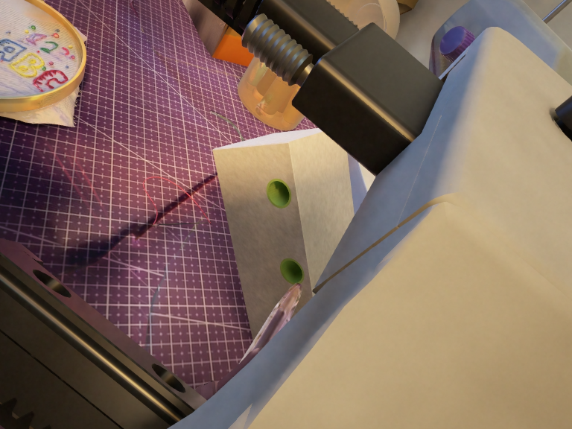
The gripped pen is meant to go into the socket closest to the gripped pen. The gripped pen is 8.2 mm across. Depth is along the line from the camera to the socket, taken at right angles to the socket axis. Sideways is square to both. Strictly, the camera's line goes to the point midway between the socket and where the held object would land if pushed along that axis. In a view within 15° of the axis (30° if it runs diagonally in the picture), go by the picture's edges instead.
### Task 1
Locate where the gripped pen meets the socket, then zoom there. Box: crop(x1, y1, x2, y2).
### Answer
crop(260, 240, 360, 340)
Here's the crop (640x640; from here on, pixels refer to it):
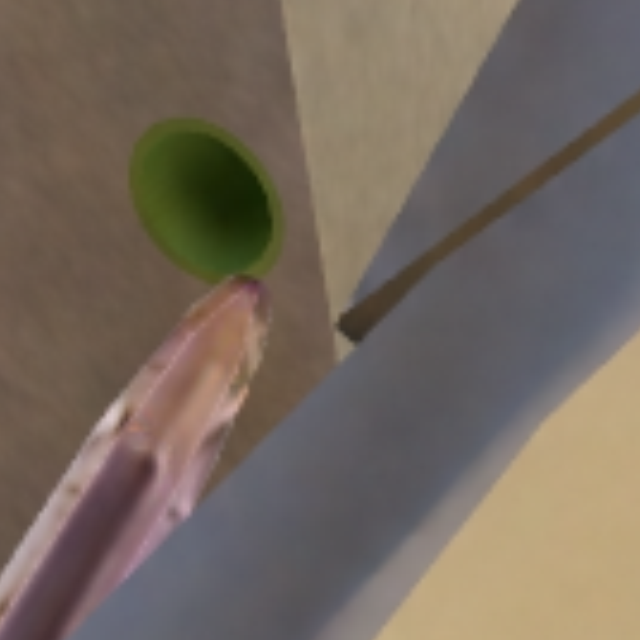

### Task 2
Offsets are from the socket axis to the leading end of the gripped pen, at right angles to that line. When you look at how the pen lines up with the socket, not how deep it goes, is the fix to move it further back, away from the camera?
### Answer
Yes

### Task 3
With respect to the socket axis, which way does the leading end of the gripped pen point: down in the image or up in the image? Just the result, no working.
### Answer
Up

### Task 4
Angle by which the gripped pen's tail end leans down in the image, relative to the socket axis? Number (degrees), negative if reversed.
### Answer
15

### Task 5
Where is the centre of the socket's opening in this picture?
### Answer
[205, 202]

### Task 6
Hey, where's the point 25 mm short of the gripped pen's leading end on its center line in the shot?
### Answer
[94, 548]

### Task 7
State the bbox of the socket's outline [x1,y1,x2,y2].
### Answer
[140, 130, 271, 273]

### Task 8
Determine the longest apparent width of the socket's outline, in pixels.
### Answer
158 px

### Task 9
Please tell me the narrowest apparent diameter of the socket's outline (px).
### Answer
112 px

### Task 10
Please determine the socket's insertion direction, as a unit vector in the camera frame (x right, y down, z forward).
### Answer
[0.56, -0.31, 0.76]

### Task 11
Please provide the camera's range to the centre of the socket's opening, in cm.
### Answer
18.0 cm

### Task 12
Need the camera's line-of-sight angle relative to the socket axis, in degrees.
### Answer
44 degrees

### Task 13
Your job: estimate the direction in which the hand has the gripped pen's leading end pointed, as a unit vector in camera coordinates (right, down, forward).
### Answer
[0.44, -0.56, 0.71]

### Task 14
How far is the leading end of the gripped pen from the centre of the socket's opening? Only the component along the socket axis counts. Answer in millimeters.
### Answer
3.2 mm

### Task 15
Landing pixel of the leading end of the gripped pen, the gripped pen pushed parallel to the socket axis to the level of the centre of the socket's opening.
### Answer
[280, 261]

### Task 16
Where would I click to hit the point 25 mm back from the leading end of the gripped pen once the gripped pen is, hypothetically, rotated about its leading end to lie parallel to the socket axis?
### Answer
[43, 460]

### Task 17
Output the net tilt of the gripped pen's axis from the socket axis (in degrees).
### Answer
16 degrees
